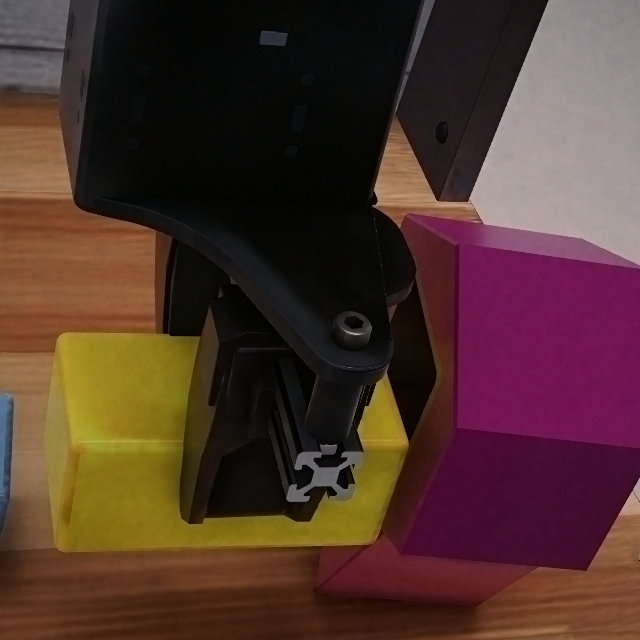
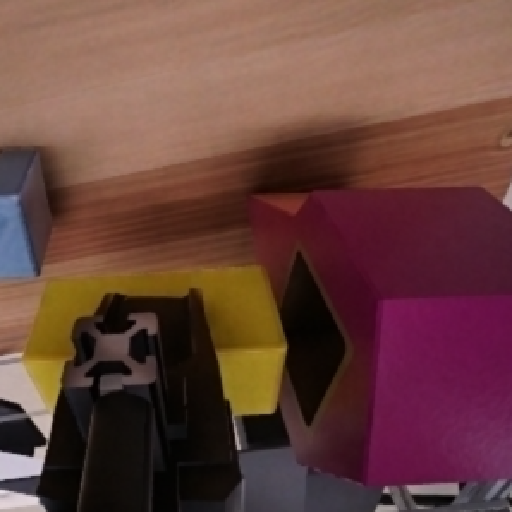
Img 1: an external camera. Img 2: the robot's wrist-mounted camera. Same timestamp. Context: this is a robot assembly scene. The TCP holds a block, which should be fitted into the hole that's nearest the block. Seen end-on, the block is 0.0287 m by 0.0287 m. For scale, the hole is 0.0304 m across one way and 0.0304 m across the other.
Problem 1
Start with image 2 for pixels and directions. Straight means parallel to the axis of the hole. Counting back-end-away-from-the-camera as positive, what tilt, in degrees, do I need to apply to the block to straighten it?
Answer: -6 degrees
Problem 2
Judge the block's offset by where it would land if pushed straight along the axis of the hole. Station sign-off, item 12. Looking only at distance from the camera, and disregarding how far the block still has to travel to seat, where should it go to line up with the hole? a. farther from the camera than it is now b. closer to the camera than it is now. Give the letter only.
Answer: b
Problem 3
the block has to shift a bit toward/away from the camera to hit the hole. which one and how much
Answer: toward, 12 mm
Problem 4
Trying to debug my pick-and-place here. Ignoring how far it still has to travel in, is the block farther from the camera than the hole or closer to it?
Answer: Farther
